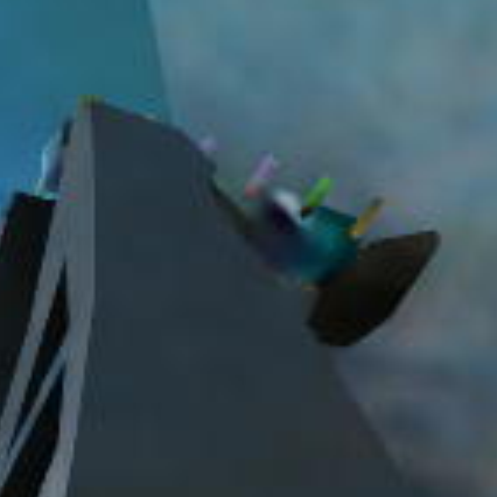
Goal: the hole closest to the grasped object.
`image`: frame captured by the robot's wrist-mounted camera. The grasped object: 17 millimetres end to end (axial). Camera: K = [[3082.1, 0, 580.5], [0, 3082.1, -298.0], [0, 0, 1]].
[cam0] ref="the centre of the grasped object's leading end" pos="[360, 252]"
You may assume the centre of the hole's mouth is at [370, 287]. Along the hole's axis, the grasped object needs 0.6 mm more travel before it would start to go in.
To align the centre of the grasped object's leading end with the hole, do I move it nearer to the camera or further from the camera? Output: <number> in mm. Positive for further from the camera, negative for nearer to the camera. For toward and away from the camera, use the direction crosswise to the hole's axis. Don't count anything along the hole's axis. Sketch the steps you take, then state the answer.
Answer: Leading end at [360, 252], hole at [370, 287]
Gap along the axis ≈ 0.6 mm
Pushed straight in, it lands at [369, 254]
Its miss has a component of 7.6 px further from the camera
Scale that way ≈ 13.74 px/mm
Offset = 7.6 / 13.74 = 0.6 mm
Answer: -0.6

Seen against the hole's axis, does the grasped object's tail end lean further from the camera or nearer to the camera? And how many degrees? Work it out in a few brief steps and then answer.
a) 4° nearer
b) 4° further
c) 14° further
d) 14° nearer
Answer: Leading end at [360, 252]
10 mm back along its center line: [184, 188]
If it were straight, that would be at [203, 221]
The difference has a component of 32.7 px further from the camera
At about 13.38 px/mm, that's 32.7 / 13.38 = 2.4 mm
Its tail end leans asin(2.4 / 10) = 14° that way, so its leading end points nearer to the camera
Answer: c

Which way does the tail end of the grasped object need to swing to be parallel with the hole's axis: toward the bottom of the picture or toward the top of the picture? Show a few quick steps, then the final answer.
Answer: Leading end at [360, 252]
10 mm back along its center line: [184, 188]
If it were straight, that would be at [203, 221]
The difference has a component of 29.8 px toward the top of the picture
At about 21.63 px/mm, that's 29.8 / 21.63 = 1.4 mm
Its tail end leans asin(1.4 / 10) = 8° that way, so its leading end points toward the bottom of the picture
Answer: down

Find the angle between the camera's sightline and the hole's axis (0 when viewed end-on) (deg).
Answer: 48°

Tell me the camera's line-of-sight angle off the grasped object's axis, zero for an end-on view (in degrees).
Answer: 63°

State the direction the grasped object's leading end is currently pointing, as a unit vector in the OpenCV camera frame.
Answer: [0.80, 0.39, 0.46]

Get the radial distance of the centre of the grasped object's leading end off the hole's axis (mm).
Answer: 1.6 mm
